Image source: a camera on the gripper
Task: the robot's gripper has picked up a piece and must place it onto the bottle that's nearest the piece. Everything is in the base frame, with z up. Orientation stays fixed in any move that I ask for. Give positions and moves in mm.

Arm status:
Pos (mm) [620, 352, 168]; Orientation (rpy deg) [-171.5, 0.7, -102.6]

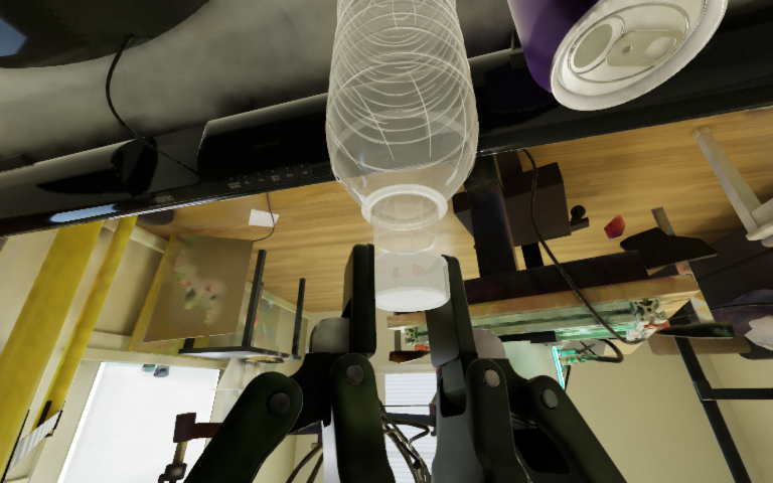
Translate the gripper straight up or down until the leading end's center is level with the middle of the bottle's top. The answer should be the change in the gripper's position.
[0, 0, -7]
